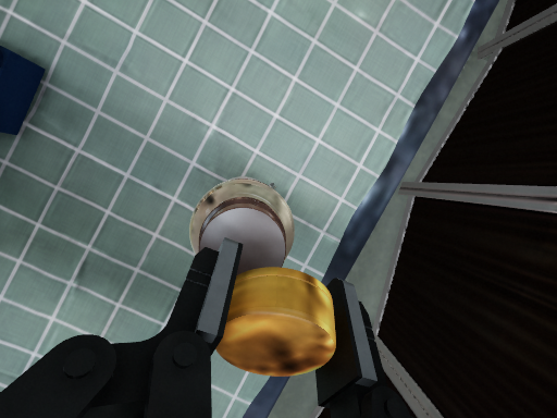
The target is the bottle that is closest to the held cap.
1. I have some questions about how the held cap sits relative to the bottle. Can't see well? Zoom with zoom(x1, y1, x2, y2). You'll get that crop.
zoom(140, 150, 400, 410)
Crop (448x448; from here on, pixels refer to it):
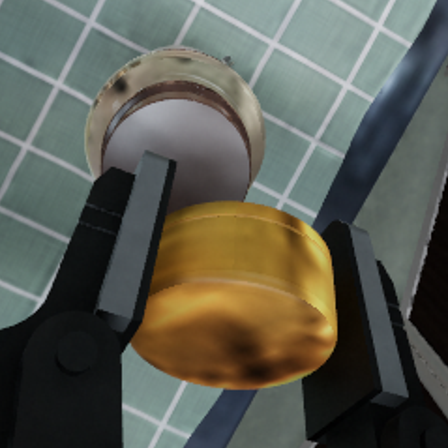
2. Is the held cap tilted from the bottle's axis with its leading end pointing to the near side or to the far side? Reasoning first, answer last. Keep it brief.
Leading end at (234, 265)
10 mm back along its center line: (231, 310)
If it were straight, that would be at (240, 288)
The difference has a component of 24.1 px to the far side
At about 4.98 px/mm, that's 24.1 / 4.98 = 4.8 mm
Its back end leans asin(4.8 / 10) = 29° that way, so its leading end points to the near side
Final answer: near side
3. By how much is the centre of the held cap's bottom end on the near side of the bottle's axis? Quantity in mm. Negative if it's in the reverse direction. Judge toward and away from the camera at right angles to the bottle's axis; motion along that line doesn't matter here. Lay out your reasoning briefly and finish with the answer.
Leading end at (234, 265), bottle at (177, 172)
Gap along the axis ≈ 13.5 mm
Pushed straight on, it lands at (228, 240)
Its miss has a component of 74.4 px to the far side
Scale that way ≈ 4.18 px/mm
Offset = 74.4 / 4.18 = 17.8 mm
Final answer: -17.8
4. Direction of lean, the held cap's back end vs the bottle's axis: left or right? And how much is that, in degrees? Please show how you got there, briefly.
Leading end at (234, 265)
10 mm back along its center line: (231, 310)
If it were straight, that would be at (240, 288)
The difference has a component of 10.6 px left
At about 5.28 px/mm, that's 10.6 / 5.28 = 2.0 mm
Its back end leans asin(2.0 / 10) = 12° that way, so its leading end points right
Final answer: left, 12 degrees
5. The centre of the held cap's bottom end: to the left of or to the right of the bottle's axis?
right
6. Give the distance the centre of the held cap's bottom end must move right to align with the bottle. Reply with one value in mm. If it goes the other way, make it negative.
-9.8
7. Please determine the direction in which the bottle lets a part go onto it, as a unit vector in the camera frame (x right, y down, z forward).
[-0.11, -0.11, 0.99]
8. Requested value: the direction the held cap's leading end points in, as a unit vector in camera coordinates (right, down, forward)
[0.05, -0.60, 0.80]
